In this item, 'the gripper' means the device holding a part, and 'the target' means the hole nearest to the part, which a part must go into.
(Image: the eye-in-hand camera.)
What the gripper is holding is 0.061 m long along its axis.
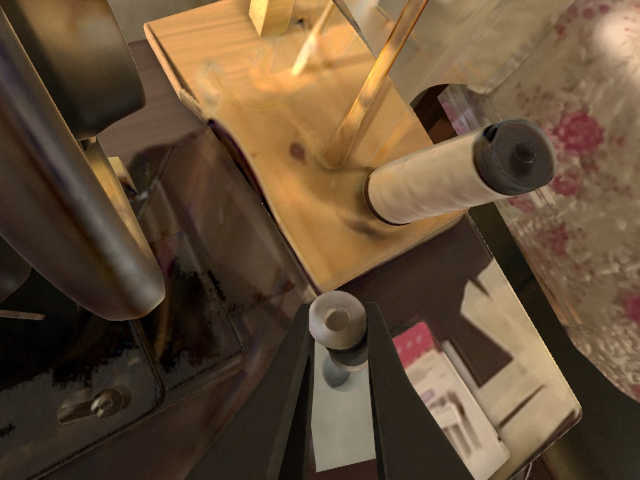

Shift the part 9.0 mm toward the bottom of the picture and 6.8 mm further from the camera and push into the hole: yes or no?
No. Swing the part's back end 6° toward the bottom of the picture and 23° further from the camera, pivoting on its leading end. Then make that move, and push it straight in.
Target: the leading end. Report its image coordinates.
(352, 349)
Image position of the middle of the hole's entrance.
(344, 368)
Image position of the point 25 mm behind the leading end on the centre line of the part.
(346, 340)
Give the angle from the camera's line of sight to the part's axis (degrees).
9°
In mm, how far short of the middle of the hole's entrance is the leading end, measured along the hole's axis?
35.3 mm
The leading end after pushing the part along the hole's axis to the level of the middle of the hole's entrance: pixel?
(331, 350)
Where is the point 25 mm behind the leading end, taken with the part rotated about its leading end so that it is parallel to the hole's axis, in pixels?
(371, 348)
